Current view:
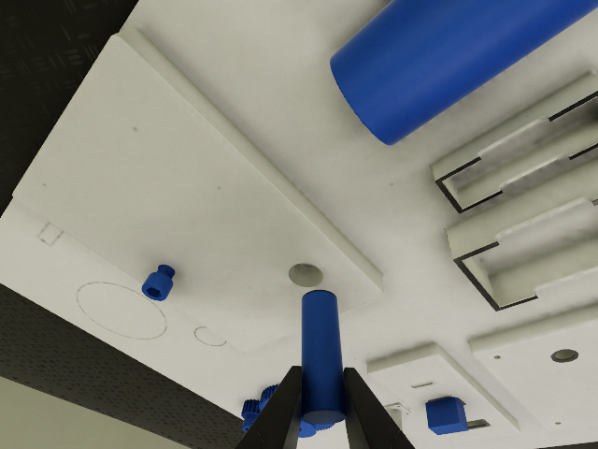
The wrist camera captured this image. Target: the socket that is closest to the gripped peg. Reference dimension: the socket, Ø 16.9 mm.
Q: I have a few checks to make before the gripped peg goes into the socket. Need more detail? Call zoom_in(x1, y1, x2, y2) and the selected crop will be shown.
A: zoom_in(190, 199, 440, 449)
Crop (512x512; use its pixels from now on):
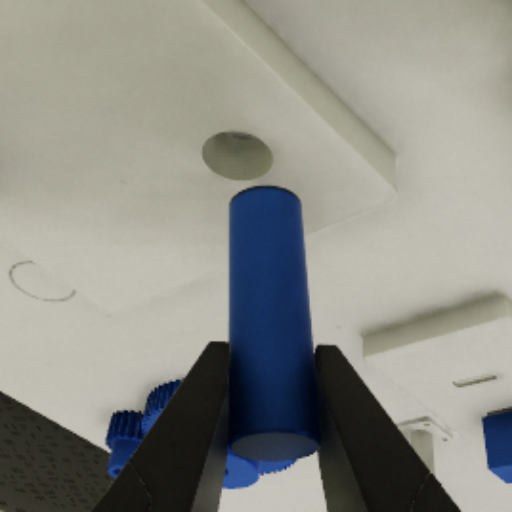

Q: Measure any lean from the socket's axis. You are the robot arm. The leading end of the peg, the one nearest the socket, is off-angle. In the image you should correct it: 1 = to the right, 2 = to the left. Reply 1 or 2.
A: 1

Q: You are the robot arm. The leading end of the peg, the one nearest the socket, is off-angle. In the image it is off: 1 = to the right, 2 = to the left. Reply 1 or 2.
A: 2

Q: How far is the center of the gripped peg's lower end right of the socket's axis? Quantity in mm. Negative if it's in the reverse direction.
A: 8.0

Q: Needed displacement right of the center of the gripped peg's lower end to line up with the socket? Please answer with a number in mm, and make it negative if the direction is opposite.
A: -8.0

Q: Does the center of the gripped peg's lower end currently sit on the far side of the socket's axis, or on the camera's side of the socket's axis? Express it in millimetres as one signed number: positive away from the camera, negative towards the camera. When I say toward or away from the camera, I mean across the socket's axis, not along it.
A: 0.2

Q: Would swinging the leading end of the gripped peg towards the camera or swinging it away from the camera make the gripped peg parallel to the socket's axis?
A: away

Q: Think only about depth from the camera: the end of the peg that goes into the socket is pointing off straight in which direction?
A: Toward the camera
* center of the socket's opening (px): (237, 157)
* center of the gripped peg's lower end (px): (264, 205)
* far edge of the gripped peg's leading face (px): (260, 224)
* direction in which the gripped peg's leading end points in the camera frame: [0.01, -0.70, 0.71]
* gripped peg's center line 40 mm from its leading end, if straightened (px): (242, 382)
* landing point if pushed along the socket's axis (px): (270, 163)
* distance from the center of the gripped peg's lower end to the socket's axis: 8.0 mm
